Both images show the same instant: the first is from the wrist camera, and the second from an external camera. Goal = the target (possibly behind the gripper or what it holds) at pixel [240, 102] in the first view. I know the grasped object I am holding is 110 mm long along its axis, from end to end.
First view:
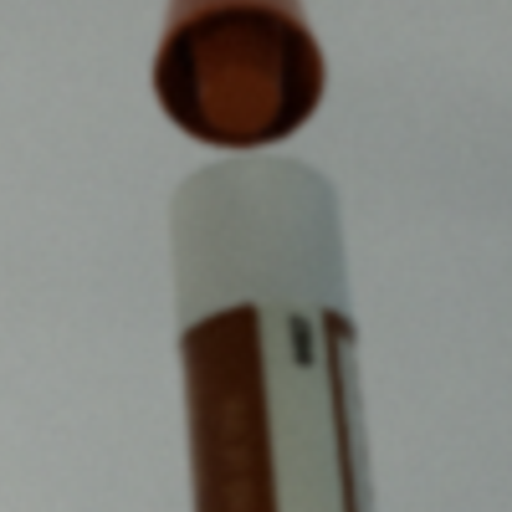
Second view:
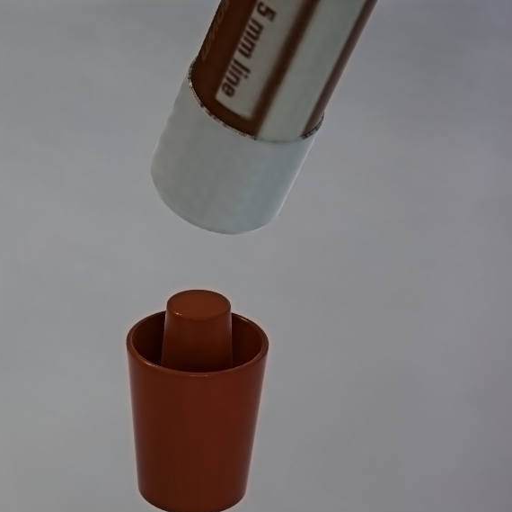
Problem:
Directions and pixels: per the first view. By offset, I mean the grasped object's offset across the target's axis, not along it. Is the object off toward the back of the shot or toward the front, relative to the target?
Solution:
Toward the back
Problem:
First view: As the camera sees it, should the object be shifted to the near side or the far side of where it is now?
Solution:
the near side
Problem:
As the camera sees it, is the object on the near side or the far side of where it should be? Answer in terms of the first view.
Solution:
the far side
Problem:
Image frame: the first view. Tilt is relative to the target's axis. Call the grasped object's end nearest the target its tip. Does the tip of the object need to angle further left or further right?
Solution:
Further right
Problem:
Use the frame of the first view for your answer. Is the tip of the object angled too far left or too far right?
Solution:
Too far left
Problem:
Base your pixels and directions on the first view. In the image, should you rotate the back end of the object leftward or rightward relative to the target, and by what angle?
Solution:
Leftward, 2.6°
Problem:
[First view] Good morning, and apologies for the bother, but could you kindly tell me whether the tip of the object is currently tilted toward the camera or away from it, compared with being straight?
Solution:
Toward
